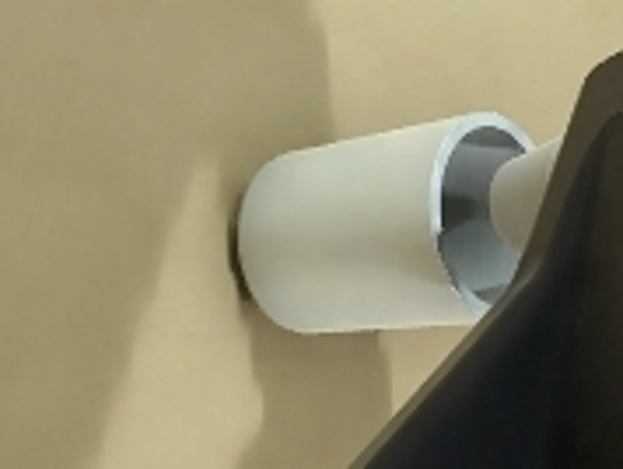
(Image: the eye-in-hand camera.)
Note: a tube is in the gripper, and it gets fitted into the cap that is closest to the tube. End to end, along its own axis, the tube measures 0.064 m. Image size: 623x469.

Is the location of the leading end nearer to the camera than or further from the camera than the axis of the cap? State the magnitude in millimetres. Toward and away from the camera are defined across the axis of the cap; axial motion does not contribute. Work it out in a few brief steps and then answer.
Leading end at [516, 208], cap at [495, 216]
Gap along the axis ≈ 3.0 mm
Pushed straight in, it lands at [482, 212]
Its miss has a component of 13.0 px nearer to the camera
Scale that way ≈ 8.29 px/mm
Offset = 13.0 / 8.29 = 1.6 mm
Final answer: Nearer, 1.6 mm
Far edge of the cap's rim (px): [547, 209]
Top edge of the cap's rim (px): [484, 126]
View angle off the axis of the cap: 54°
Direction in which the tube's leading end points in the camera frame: [-0.76, 0.21, 0.61]
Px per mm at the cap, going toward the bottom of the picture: 14.0
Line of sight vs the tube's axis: 49°
